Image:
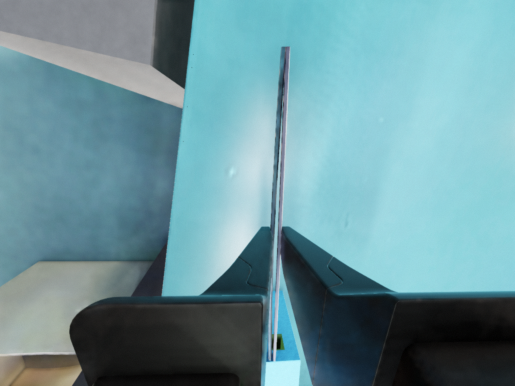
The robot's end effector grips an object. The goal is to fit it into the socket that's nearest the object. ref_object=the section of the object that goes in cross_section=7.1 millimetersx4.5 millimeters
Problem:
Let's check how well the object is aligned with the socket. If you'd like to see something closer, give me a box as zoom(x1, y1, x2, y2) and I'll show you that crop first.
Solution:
zoom(230, 286, 330, 386)
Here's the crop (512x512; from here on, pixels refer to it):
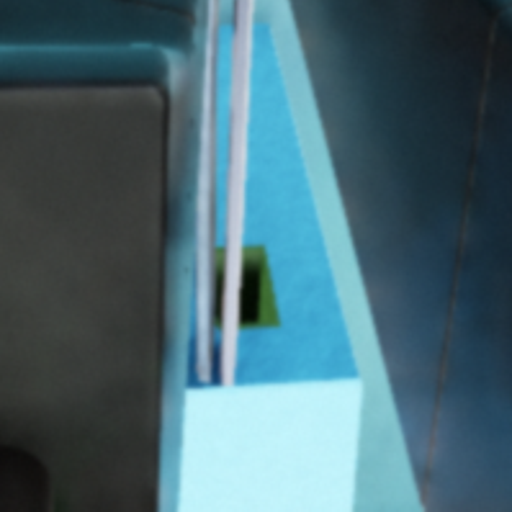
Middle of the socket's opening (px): (239, 286)
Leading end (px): (216, 360)
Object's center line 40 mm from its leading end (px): (228, 78)
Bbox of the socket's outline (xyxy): [205, 249, 275, 325]
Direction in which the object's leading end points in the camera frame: [-0.01, 0.94, 0.33]
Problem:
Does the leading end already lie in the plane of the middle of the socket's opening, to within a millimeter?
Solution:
Yes
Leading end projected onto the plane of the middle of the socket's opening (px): (216, 363)
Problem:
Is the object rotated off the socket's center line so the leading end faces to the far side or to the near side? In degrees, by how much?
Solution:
Far side, 4°
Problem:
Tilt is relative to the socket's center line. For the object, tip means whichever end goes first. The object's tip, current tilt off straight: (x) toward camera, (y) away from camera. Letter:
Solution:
y
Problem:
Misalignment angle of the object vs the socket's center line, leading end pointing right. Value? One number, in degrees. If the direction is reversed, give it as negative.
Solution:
0
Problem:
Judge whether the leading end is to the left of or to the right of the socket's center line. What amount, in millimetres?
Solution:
Left, 2 mm
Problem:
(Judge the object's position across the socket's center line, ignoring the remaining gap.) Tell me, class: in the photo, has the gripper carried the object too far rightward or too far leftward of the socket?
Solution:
It has carried it too far leftward.
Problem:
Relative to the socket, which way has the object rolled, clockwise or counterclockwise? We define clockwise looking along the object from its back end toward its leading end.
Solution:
Clockwise
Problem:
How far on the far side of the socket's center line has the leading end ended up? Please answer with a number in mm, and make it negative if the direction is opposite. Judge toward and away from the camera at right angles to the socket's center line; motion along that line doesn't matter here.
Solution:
-10
